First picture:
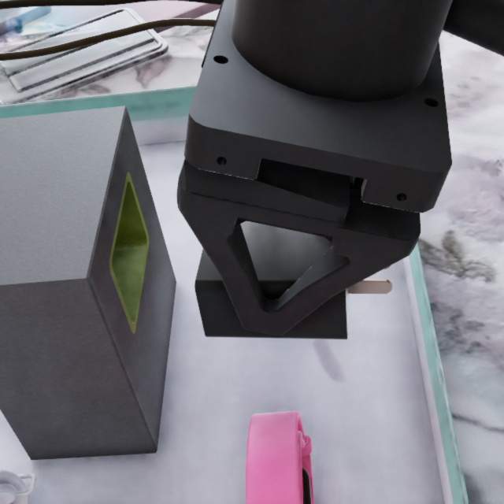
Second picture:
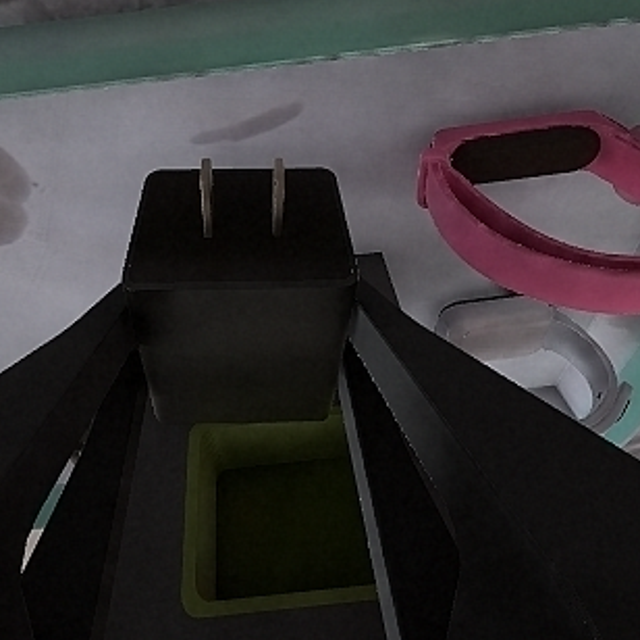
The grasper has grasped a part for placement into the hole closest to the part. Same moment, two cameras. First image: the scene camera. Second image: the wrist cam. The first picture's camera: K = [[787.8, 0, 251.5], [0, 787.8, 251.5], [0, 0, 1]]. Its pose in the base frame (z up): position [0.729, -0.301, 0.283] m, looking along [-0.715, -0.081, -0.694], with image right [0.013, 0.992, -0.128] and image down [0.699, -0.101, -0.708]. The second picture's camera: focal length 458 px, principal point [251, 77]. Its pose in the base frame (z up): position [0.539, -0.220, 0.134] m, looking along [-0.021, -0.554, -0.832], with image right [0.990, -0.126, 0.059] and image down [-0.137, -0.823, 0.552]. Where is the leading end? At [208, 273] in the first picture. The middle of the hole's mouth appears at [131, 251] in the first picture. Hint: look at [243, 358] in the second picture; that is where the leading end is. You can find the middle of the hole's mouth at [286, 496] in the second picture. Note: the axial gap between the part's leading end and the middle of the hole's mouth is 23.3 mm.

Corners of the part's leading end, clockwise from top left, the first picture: [211, 209], [221, 263], [205, 340], [192, 285]
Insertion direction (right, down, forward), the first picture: [-0.99, 0.08, 0.10]
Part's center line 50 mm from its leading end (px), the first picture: [343, 274]

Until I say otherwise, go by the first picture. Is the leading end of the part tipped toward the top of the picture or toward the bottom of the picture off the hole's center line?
Up

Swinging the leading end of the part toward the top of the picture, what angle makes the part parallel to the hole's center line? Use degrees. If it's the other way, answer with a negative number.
-5
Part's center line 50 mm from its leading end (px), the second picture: [240, 225]
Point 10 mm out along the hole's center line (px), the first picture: [159, 248]

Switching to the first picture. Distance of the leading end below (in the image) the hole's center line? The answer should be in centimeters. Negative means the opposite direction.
1.0

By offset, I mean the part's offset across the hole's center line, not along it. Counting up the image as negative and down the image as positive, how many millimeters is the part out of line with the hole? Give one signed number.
+10 mm
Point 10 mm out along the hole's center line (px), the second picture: [284, 482]
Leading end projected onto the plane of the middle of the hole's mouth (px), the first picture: [147, 278]

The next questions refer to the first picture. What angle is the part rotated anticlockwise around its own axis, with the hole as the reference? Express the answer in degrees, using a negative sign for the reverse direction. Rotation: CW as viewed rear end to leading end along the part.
-2

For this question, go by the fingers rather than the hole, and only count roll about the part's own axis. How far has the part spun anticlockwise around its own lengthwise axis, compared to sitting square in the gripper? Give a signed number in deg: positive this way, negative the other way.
0

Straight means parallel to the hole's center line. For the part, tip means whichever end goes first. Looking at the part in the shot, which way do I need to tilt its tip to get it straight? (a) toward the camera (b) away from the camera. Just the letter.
a

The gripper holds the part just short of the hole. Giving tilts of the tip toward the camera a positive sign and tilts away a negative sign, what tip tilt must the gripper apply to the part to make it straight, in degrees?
+3°
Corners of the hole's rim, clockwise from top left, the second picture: [199, 429], [360, 412], [397, 582], [194, 603]
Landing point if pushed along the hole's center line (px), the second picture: [252, 398]
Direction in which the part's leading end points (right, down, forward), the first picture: [-0.99, 0.00, 0.16]

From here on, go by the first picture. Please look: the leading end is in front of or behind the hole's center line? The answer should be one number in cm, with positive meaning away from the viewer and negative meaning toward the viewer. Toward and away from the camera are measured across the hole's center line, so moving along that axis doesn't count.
2.0

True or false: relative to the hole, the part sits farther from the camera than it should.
True
